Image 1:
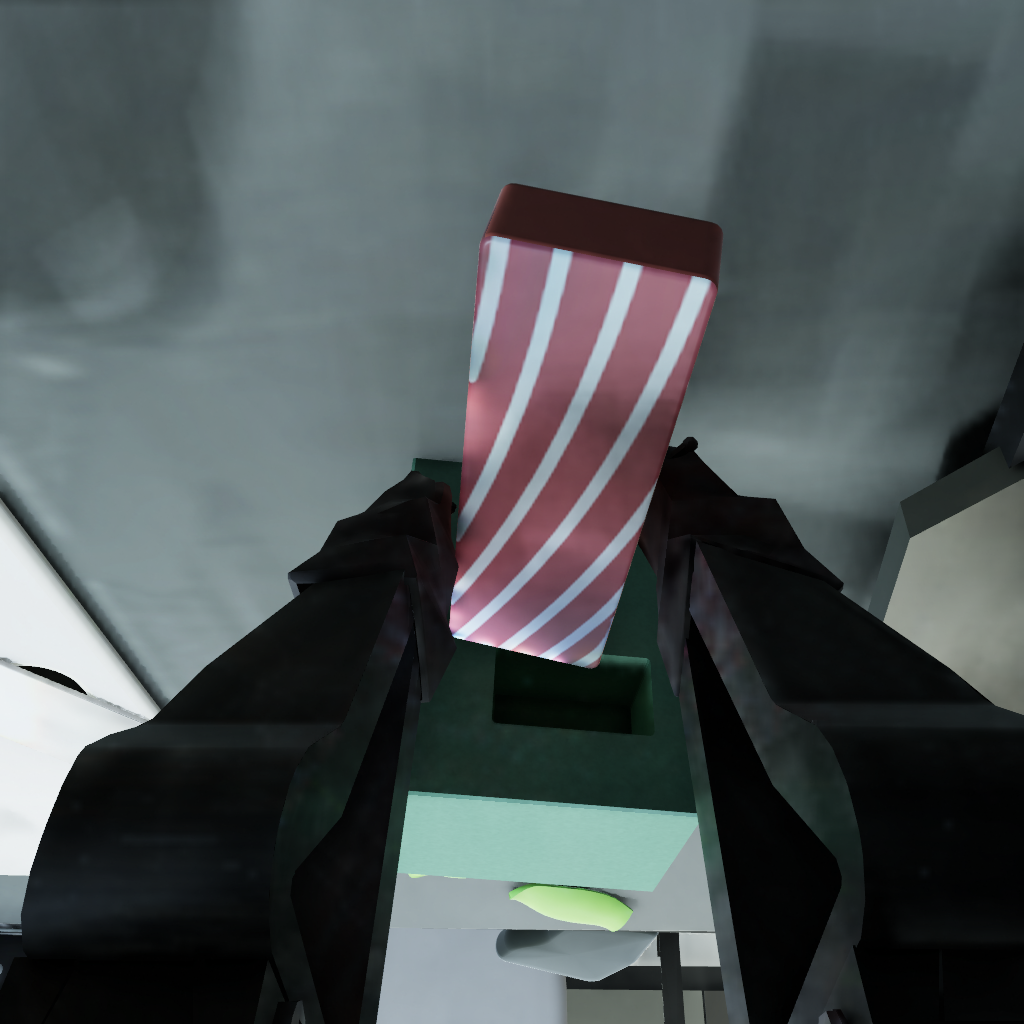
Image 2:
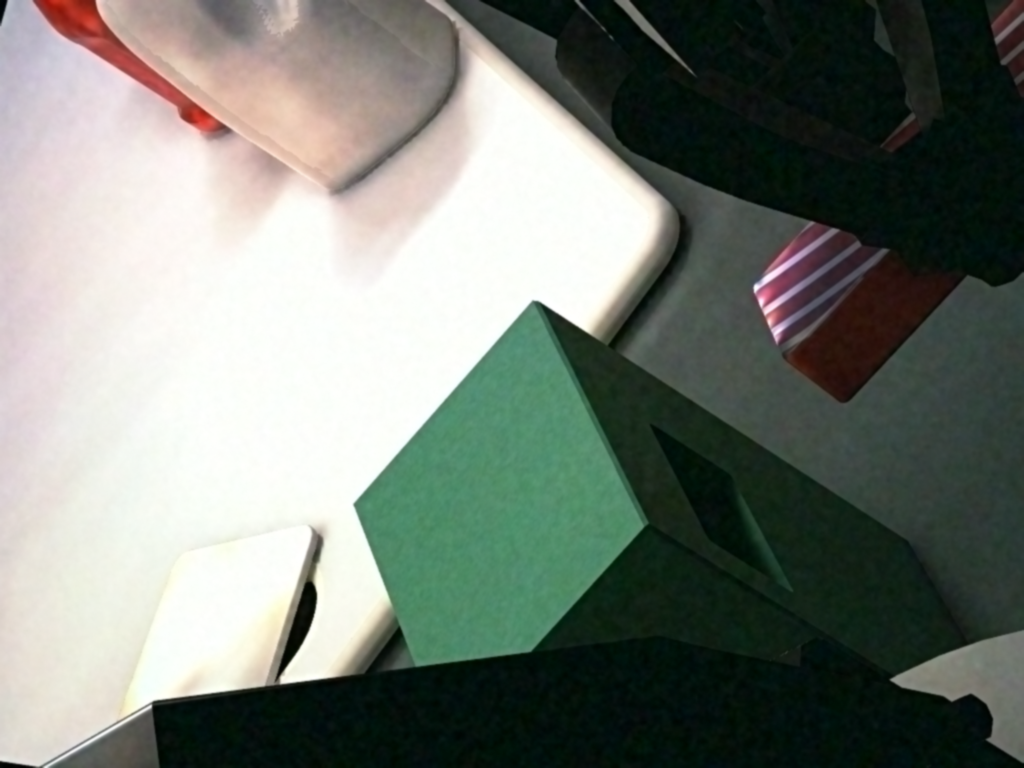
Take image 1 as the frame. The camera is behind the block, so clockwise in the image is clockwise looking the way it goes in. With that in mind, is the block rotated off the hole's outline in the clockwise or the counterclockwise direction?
It's rotated off in the clockwise direction.
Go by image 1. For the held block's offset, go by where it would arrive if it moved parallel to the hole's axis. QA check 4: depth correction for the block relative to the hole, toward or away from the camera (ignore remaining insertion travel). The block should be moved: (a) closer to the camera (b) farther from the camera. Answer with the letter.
b
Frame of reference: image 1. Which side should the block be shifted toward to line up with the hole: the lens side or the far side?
the far side
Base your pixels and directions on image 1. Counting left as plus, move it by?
-10.4 mm
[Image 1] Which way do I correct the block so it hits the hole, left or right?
right
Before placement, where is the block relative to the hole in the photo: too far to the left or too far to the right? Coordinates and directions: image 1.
It's too far to the left.
